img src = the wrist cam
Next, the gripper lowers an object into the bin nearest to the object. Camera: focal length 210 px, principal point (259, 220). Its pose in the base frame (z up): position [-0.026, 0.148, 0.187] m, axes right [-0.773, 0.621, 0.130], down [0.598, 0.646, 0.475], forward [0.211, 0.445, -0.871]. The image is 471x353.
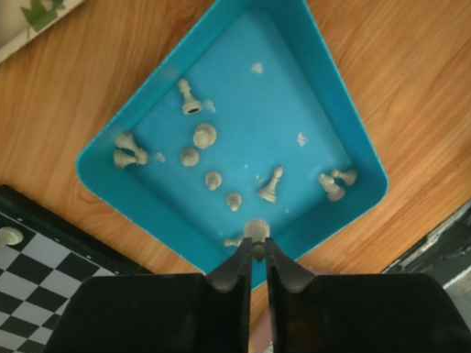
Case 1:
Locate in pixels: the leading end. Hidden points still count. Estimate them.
(256, 229)
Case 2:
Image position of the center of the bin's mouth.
(250, 183)
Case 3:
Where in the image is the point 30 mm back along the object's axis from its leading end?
(258, 253)
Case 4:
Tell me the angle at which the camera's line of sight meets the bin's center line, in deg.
19 degrees
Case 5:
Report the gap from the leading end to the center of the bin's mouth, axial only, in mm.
17.0 mm
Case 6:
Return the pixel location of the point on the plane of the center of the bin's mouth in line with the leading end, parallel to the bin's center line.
(254, 219)
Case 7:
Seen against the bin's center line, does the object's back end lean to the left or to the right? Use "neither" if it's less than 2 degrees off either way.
Left
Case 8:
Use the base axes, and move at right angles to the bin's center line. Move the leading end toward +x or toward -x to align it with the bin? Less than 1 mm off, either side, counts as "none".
-x
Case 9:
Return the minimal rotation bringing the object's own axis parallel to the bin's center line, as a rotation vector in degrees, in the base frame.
[-1, -4, 0]
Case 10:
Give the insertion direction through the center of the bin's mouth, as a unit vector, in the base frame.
[0.00, 0.00, -1.00]
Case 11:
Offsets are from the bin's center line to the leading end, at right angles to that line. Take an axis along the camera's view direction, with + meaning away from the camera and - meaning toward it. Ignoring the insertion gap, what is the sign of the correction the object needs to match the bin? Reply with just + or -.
-
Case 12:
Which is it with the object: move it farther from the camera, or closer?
Move it closer to the camera, 31.2 mm.
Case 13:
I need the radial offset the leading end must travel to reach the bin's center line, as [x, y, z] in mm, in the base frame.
[-17.9, -25.9, 0.0]
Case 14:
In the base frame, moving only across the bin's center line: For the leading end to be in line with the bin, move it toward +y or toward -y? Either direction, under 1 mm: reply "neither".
-y
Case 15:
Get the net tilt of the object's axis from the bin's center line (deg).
4 degrees
